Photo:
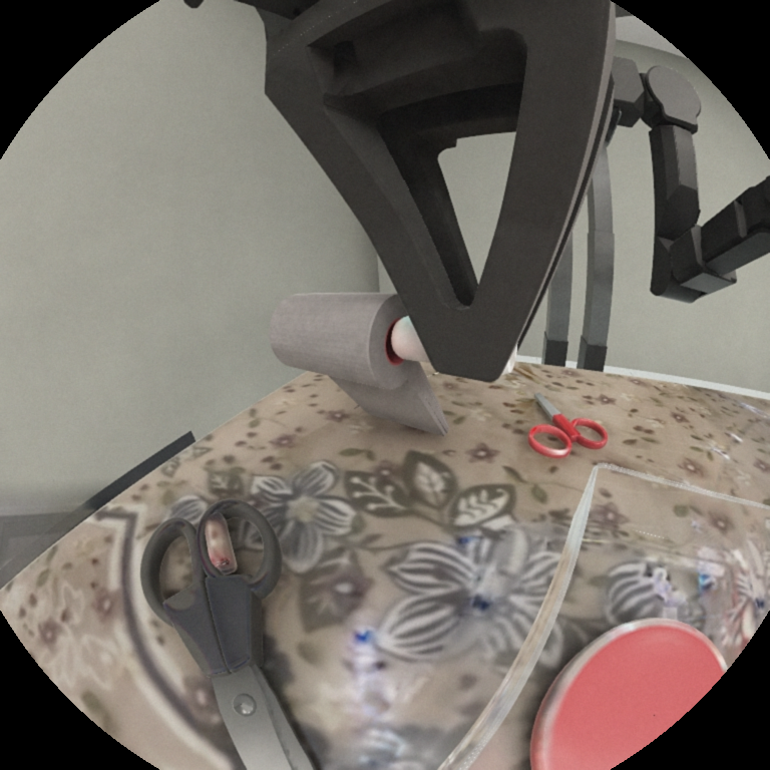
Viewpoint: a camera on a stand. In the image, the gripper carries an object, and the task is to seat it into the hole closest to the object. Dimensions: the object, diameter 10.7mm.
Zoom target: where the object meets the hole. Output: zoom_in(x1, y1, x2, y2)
zoom_in(340, 250, 460, 370)
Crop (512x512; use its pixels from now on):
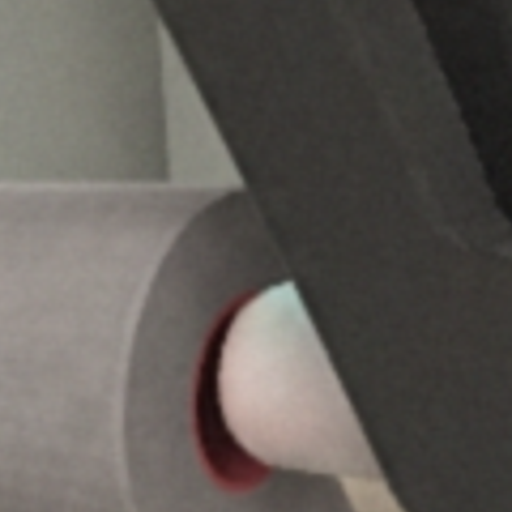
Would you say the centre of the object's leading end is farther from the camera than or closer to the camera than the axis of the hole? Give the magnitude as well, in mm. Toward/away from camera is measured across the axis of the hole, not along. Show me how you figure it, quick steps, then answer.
Leading end at (262, 372), hole at (249, 392)
Gap along the axis ≈ 2.4 mm
Pushed straight in, it lands at (229, 368)
Its miss has a component of 23.5 px closer to the camera
Scale that way ≈ 8.81 px/mm
Offset = 23.5 / 8.81 = 2.7 mm
Answer: 2.7 mm closer
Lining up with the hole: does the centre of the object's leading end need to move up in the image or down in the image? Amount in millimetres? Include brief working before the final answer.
Leading end at (262, 372), hole at (249, 392)
Gap along the axis ≈ 2.4 mm
Pushed straight in, it lands at (229, 368)
Its miss has a component of 21.3 px up in the image
Scale that way ≈ 16.3 px/mm
Offset = 21.3 / 16.3 = 1.3 mm
Answer: 1.3 mm down
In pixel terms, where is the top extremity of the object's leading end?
(273, 281)
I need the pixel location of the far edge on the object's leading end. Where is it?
(308, 378)
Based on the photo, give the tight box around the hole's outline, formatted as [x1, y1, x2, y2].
[196, 299, 297, 484]
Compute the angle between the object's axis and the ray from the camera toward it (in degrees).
58
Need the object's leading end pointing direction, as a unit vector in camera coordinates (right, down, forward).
[-0.81, -0.18, 0.55]
